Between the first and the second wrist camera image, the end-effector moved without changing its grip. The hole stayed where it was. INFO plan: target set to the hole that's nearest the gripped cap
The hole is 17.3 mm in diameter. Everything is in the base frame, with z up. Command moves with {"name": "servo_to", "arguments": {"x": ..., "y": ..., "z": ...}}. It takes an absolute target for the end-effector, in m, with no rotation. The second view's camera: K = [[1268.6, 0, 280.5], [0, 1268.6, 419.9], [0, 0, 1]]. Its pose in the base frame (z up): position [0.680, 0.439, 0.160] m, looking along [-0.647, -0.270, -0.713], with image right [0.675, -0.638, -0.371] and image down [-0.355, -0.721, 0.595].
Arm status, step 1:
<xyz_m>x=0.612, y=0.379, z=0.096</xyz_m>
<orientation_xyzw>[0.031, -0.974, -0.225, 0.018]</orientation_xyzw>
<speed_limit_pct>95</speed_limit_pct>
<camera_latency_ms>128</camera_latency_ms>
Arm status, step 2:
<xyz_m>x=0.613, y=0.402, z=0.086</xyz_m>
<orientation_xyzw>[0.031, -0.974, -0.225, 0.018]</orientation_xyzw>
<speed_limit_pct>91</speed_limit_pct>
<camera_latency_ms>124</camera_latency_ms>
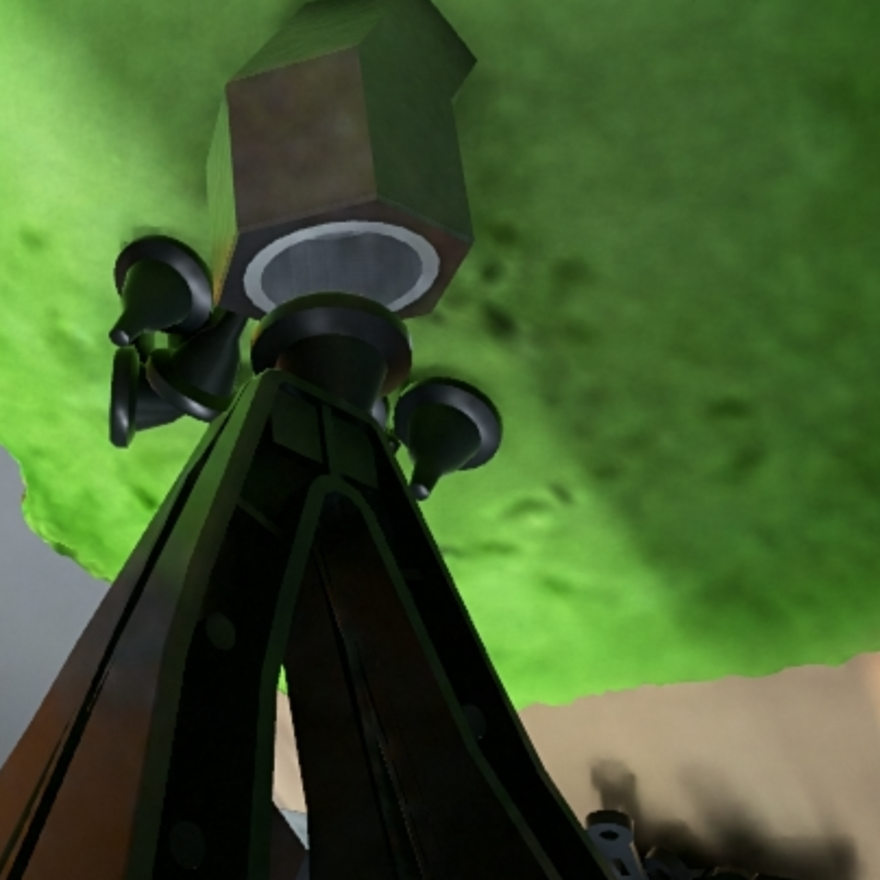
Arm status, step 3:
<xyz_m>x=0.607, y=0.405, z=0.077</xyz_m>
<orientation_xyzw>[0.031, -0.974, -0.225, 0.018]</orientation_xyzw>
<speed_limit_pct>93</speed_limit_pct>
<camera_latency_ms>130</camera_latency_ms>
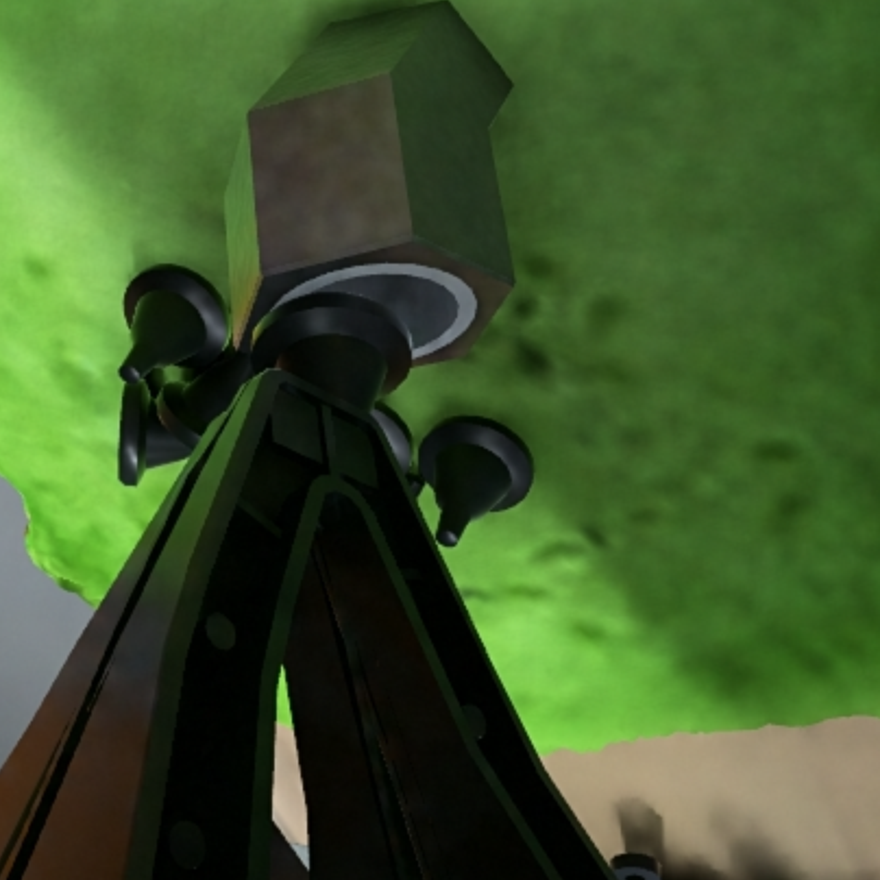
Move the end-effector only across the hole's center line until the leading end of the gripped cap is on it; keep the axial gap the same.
{"name": "servo_to", "arguments": {"x": 0.610, "y": 0.402, "z": 0.075}}
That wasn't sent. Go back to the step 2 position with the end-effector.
{"name": "servo_to", "arguments": {"x": 0.613, "y": 0.402, "z": 0.086}}
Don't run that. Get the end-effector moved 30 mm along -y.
{"name": "servo_to", "arguments": {"x": 0.607, "y": 0.375, "z": 0.077}}
